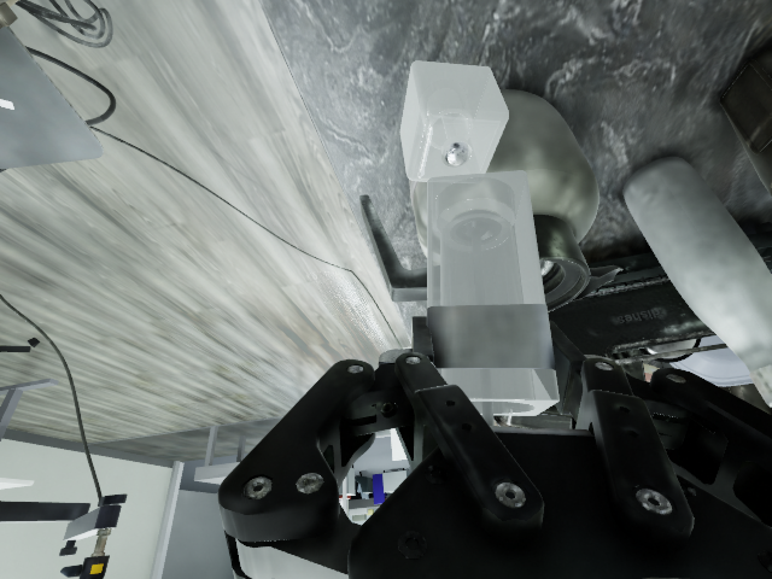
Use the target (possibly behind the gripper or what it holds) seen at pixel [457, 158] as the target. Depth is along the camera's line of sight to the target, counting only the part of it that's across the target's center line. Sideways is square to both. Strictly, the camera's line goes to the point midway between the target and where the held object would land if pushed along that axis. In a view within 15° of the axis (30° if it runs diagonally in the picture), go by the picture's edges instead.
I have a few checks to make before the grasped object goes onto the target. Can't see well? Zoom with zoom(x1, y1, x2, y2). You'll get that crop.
zoom(380, 120, 570, 310)
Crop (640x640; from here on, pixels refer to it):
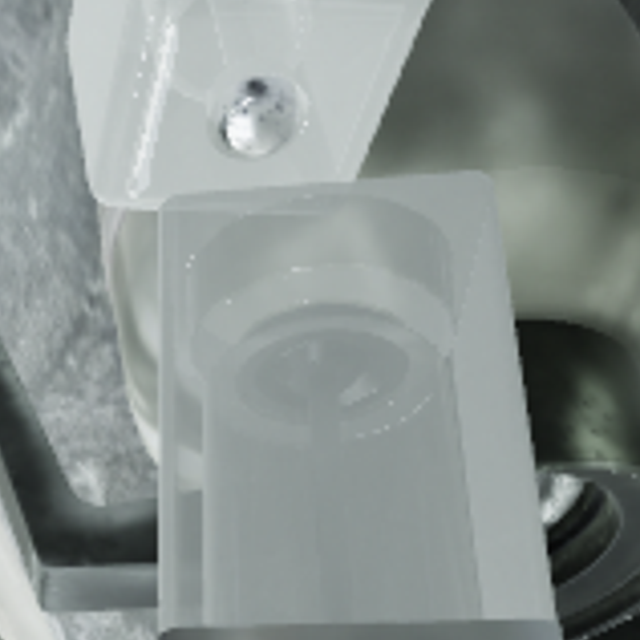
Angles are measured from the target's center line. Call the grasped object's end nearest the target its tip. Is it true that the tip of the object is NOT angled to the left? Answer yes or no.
yes
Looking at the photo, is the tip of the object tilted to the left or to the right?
To the right.
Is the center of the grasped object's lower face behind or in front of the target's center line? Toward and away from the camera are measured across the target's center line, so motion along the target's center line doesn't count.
behind
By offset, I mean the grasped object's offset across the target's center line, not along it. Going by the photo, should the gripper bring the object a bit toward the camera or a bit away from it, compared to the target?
A bit toward the camera, 13.1 mm.
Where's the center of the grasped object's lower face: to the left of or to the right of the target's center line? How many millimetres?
2.0 mm right
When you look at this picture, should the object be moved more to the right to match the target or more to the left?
left
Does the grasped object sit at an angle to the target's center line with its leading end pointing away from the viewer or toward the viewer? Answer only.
toward
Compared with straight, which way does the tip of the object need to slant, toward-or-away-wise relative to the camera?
Away from the camera
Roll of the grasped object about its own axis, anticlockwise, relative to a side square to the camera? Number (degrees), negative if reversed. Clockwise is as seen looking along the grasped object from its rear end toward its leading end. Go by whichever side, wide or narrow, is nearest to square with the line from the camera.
-4.8
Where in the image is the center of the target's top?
(260, 131)
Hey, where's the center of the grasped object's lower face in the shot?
(315, 281)
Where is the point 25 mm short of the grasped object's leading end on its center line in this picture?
(324, 417)
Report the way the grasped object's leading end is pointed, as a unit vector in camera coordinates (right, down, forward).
[0.04, -0.91, 0.42]
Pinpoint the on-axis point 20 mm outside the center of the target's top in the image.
(284, 217)
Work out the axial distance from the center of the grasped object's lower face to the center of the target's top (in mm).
22.4
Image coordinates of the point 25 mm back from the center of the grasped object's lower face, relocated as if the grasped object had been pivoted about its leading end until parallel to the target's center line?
(349, 403)
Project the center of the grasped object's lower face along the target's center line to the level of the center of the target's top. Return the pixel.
(289, 186)
